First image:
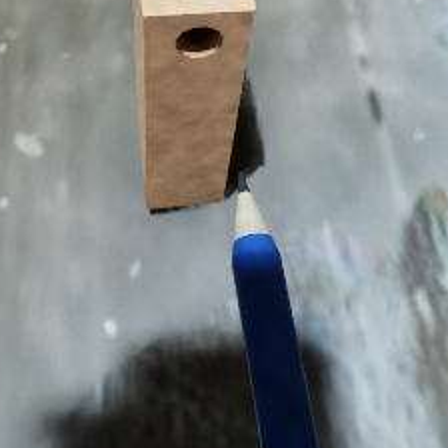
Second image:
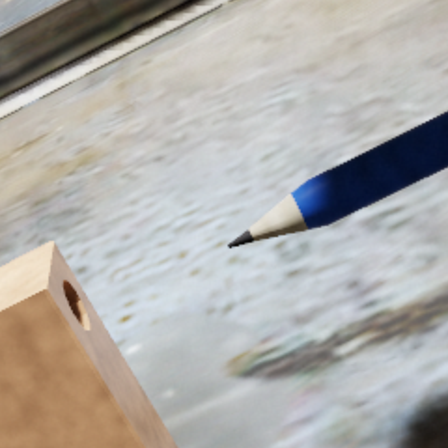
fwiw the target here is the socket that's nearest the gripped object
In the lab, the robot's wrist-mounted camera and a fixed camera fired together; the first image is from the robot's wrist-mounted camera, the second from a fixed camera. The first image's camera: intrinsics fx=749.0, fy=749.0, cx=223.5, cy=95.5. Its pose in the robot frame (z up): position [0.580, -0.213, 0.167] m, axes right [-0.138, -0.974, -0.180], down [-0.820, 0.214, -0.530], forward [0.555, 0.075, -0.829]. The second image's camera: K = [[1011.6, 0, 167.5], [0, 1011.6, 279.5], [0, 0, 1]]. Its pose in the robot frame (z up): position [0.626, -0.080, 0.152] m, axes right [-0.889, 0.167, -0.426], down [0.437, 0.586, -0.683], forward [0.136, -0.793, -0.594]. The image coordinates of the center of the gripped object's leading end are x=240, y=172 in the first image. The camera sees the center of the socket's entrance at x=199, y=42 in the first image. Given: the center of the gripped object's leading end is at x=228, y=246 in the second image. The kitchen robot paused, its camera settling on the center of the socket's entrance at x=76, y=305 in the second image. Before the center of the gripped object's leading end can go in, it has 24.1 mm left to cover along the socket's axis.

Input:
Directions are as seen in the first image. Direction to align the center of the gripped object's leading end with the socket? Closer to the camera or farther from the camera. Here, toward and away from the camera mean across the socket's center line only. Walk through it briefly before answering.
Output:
The first image: leading end at x=240, y=172, socket at x=199, y=42
The second image: leading end at x=228, y=246, socket at x=76, y=305
Let g be the gap along the axis, d the offset away from the first image's camera, and s the offset to the right in the first image
s ≈ 3.3 mm
In the first image it looks 21.8 mm out along the axis: 0.79 g + 0.62 d - 0.01 s = 21.8
In the second image it looks 2.3 mm across the axis (down is positive): 0.87 d - 0.5 s = 2.3
Solving: g = 24.1 mm, d = 4.5 mm
Answer: Closer

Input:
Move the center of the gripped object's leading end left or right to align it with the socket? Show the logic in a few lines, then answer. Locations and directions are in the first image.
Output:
Leading end at x=240, y=172, socket at x=199, y=42
Gap along the axis ≈ 24.1 mm
Pushed straight in, it lands at x=220, y=55
Its miss has a component of 18.5 px right
Scale that way ≈ 5.64 px/mm
Offset = 18.5 / 5.64 = 3.3 mm
Answer: Left

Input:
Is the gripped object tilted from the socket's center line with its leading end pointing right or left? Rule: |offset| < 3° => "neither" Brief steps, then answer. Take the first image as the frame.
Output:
Leading end at x=240, y=172
30 mm back along its center line: x=274, y=360
If it were straight, that would be at x=272, y=360
The difference has a component of 2.1 px right
At about 7.14 px/mm, that's 2.1 / 7.14 = 0.3 mm
Its back end leans asin(0.3 / 30) = 1° that way, so its leading end points left
Answer: neither
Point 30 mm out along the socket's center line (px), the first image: x=222, y=196
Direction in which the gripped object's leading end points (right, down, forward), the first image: [-0.15, -0.82, 0.55]
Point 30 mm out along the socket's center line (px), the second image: x=255, y=216
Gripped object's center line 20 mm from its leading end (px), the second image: x=347, y=188
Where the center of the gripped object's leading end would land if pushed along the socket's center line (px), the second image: x=89, y=314
